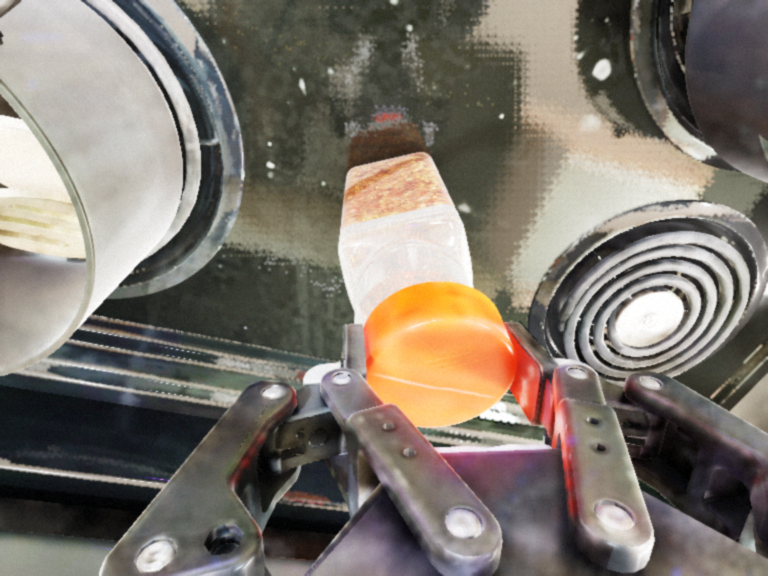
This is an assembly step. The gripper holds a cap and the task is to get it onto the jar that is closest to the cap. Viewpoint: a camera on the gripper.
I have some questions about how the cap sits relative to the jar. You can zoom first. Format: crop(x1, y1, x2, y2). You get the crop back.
crop(310, 170, 610, 470)
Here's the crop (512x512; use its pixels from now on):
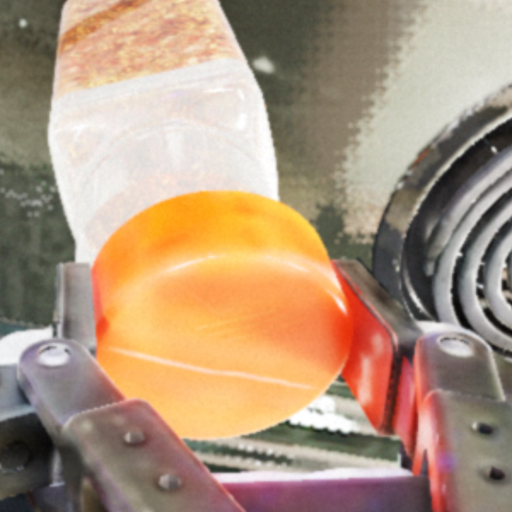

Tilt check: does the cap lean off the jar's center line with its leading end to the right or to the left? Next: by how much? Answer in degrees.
Left, 1°

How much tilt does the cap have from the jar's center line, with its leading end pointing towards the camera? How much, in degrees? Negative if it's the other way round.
4

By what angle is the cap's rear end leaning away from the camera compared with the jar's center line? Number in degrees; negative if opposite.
4

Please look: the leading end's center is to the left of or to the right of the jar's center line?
Right

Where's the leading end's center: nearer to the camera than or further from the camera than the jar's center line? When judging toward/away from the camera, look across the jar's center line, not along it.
Further

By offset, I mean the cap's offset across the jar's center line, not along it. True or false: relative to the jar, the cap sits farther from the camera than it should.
True
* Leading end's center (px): (206, 287)
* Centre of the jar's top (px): (181, 264)
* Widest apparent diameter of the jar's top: 214 px
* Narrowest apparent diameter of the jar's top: 171 px
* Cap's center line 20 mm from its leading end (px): (221, 352)
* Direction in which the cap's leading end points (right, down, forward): [-0.07, -0.58, 0.81]
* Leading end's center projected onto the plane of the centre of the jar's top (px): (203, 271)
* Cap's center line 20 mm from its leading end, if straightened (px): (219, 347)
